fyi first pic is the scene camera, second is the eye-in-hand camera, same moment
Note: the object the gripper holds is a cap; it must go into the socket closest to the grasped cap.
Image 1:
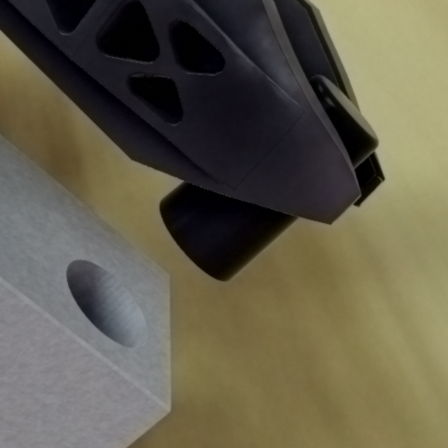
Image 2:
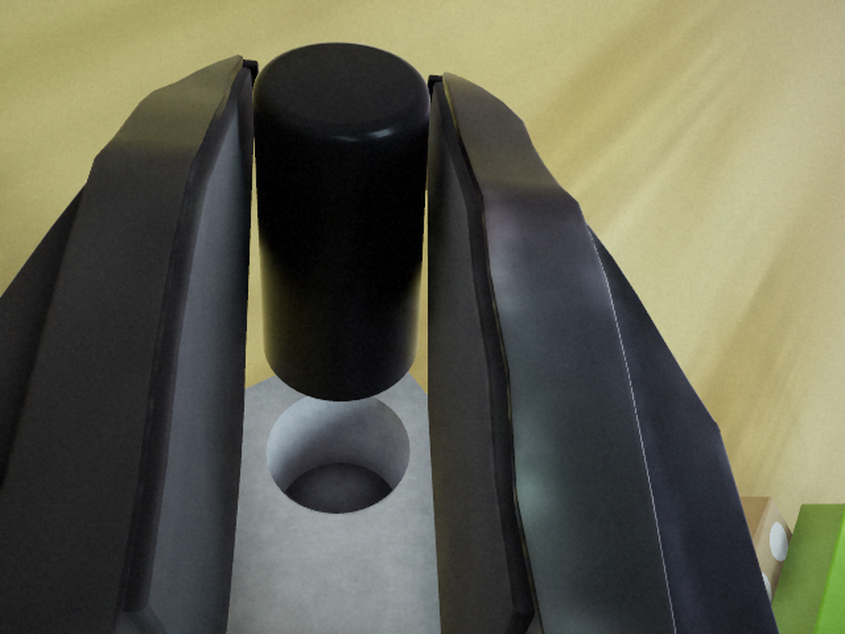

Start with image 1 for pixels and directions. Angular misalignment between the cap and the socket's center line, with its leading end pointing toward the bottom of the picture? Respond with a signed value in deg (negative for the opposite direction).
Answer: -1.3
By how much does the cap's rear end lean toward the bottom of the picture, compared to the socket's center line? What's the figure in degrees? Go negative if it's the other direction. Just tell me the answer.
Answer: +1.3
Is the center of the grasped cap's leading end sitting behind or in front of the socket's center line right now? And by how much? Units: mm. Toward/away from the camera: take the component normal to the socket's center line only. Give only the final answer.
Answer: 0.6 mm in front
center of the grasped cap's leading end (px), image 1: (196, 239)
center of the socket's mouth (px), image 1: (108, 302)
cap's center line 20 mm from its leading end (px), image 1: (294, 155)
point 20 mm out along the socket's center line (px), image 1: (196, 222)
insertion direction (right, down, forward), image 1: [-0.70, 0.65, 0.29]
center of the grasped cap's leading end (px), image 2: (341, 340)
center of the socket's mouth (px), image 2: (338, 447)
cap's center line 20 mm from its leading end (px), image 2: (342, 190)
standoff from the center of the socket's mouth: 18.3 mm
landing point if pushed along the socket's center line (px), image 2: (341, 434)
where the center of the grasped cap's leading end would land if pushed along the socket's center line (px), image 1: (114, 312)
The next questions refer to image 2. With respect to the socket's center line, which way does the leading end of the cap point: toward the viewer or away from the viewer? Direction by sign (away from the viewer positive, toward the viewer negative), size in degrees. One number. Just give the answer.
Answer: -1.3
